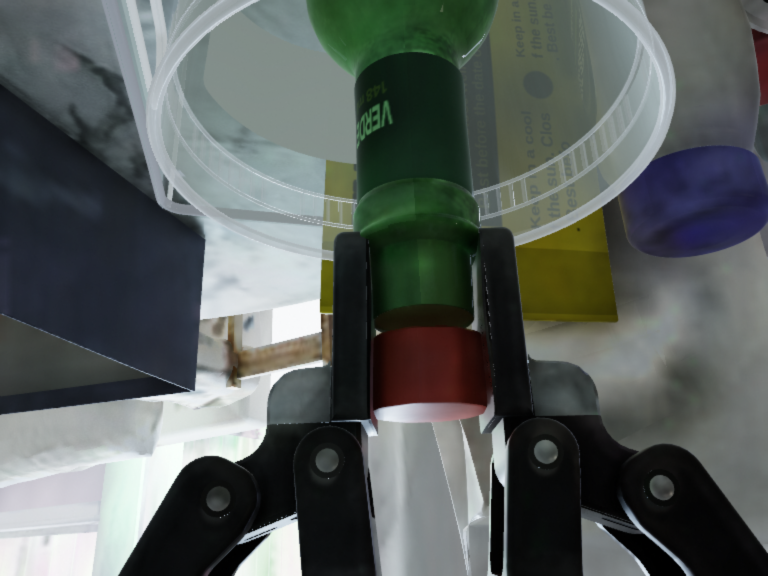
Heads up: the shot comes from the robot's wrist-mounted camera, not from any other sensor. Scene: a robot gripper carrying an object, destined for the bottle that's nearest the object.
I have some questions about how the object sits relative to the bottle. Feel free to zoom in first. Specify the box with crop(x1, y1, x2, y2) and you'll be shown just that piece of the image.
crop(330, 270, 500, 440)
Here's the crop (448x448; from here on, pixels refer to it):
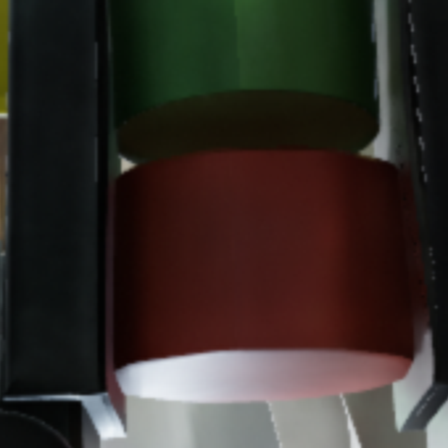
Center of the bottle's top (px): (244, 138)
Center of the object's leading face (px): (252, 189)
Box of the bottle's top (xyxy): [110, 89, 380, 180]
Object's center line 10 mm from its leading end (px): (259, 319)
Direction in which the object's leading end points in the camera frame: [-0.03, -0.94, 0.35]
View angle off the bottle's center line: 71 degrees
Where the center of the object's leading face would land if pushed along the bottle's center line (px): (250, 154)
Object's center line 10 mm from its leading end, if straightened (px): (259, 318)
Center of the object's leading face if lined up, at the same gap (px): (246, 174)
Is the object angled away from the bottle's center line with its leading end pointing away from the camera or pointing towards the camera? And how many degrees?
2 degrees towards
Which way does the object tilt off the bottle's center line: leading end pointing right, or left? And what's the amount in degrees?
0 degrees
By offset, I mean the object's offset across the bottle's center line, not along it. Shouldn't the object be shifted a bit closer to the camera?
Yes
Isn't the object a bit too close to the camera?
No
